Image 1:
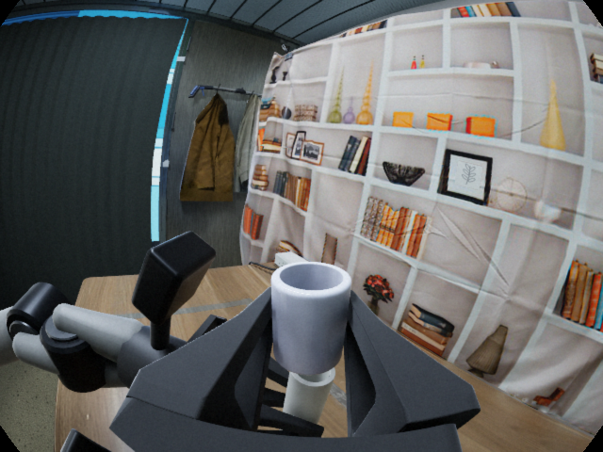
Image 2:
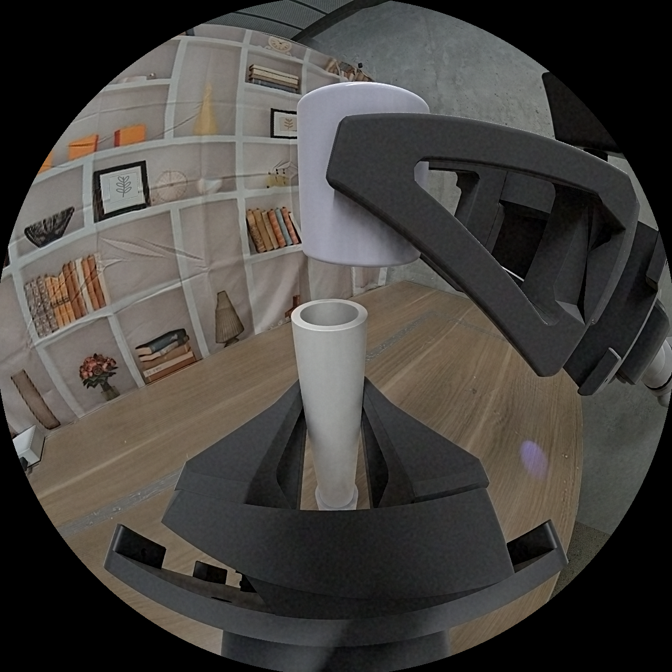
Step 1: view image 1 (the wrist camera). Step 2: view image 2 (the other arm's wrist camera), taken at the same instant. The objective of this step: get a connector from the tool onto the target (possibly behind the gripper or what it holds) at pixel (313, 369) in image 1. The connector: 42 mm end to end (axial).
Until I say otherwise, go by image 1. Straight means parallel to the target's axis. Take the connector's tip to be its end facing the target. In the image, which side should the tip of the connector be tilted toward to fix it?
Left
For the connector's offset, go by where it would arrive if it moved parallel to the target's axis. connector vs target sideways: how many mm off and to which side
4.9 mm, left
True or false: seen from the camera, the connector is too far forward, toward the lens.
True
